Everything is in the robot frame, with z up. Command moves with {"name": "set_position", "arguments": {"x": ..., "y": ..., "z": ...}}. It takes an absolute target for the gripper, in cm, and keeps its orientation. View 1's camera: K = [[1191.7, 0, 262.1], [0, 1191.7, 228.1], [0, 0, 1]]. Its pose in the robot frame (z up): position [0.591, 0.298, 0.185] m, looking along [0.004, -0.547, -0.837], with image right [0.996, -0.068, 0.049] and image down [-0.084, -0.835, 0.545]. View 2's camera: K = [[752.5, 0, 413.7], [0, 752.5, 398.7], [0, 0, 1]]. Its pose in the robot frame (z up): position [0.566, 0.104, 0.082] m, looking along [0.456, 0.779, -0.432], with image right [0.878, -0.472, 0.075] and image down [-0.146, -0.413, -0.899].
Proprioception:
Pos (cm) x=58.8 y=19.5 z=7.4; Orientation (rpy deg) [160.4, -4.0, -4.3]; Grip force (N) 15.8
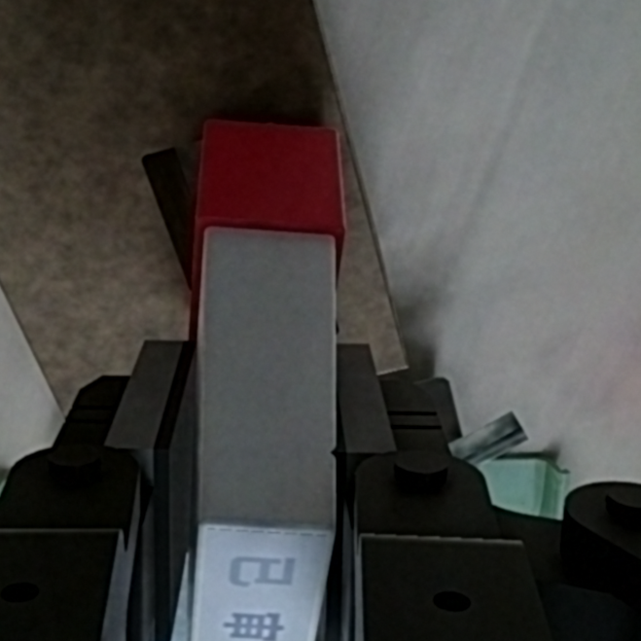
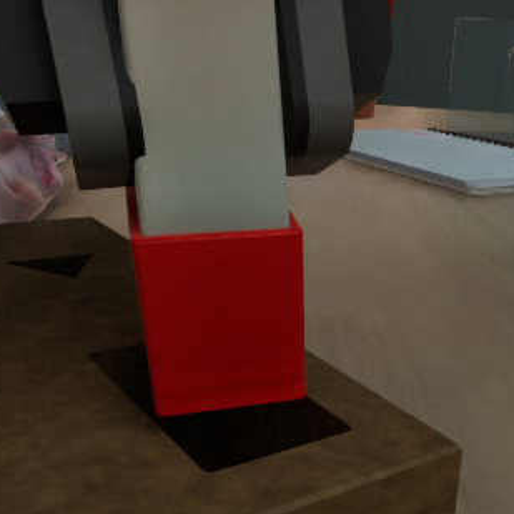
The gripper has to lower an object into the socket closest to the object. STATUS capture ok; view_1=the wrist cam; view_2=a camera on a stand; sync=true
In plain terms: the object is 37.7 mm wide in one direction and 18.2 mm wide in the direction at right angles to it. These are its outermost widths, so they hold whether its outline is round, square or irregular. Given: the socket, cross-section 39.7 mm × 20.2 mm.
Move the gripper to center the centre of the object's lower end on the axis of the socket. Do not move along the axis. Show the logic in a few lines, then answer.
Now at x=58.8 y=19.5 z=7.4
Move by x=-0.2 y=-0.6 z=0.0
x: 58.8 - 0.2 = 58.6
y: 19.5 - 0.6 = 18.9
z: 7.4 + 0.0 = 7.4
=> {"name": "set_position", "arguments": {"x": 58.6, "y": 18.9, "z": 7.4}}
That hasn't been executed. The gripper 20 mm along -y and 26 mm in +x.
{"name": "set_position", "arguments": {"x": 61.4, "y": 17.5, "z": 7.4}}
